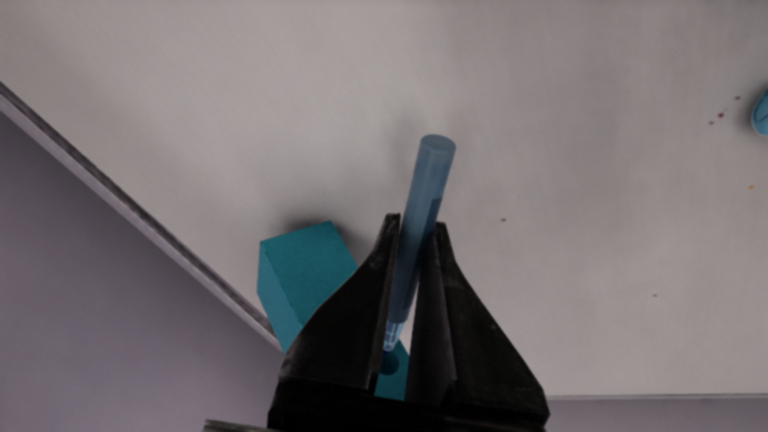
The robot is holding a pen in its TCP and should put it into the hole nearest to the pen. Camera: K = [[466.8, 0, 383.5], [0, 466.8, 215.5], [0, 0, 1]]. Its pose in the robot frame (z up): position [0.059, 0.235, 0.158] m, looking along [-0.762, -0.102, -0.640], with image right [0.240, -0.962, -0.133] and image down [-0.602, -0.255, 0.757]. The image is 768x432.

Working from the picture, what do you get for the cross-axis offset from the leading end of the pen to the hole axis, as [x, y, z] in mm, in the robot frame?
[0.0, -2.7, 0.5]
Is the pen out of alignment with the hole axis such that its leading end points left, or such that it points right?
right
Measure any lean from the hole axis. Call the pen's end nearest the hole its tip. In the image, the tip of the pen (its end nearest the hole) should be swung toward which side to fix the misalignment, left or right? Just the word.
left
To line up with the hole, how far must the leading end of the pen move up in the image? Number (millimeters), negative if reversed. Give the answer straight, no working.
-0.9
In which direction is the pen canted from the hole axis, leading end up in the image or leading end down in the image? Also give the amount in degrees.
15.4° down
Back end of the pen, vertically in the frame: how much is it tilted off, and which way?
15.4°, up
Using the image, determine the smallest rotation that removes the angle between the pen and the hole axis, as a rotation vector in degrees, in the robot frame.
[0, -15, -7]
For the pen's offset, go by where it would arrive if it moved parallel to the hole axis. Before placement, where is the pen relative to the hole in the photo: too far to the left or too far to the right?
It's too far to the left.
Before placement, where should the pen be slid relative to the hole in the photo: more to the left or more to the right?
It should be slid more to the right.
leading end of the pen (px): (385, 354)
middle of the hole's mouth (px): (386, 362)
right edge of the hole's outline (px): (399, 363)
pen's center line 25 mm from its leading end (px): (394, 316)
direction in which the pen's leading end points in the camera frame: [-0.16, 0.80, 0.58]
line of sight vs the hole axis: 25.1°
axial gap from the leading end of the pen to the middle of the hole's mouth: 7.3 mm
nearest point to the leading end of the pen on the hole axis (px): (390, 356)
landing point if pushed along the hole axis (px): (381, 360)
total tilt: 16.0°
